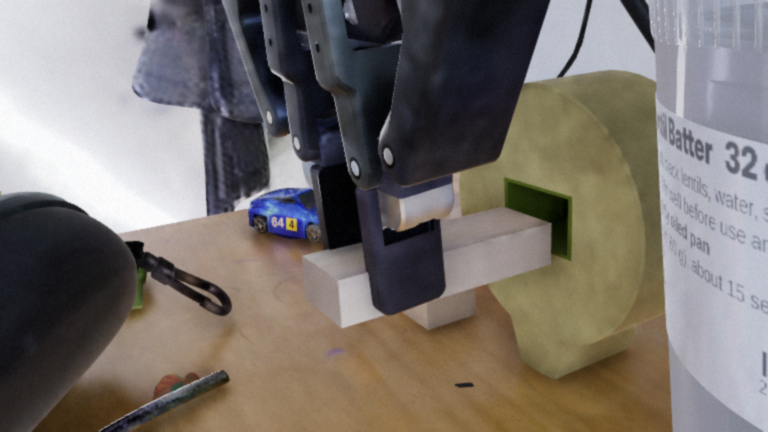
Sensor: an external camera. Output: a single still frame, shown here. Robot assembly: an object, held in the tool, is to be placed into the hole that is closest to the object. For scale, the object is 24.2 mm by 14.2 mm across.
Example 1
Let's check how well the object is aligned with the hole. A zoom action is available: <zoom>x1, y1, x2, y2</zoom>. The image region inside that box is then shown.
<zoom>330, 80, 660, 410</zoom>
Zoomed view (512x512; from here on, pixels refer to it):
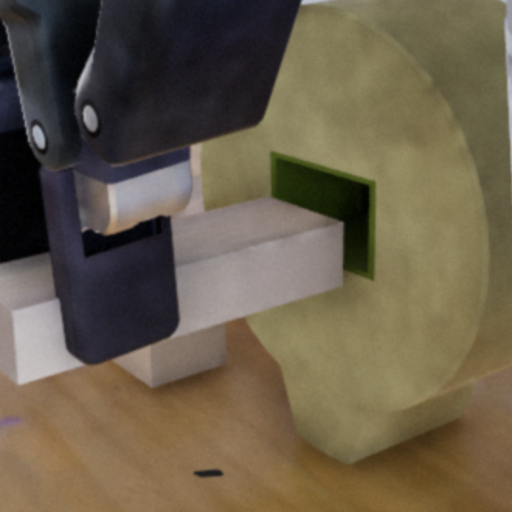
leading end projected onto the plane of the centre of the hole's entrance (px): [315, 236]
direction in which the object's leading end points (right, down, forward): [0.86, -0.20, 0.46]
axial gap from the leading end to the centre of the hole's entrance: 0.3 cm
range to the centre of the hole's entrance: 24.0 cm
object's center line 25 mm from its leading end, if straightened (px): [210, 266]
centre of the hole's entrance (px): [320, 213]
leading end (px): [304, 239]

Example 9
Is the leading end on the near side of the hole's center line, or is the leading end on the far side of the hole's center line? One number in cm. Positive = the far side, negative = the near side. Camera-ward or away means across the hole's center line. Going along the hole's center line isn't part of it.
0.4

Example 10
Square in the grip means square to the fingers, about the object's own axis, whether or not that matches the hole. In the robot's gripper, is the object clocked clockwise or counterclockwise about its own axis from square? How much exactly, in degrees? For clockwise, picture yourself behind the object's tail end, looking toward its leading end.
counterclockwise, 1°
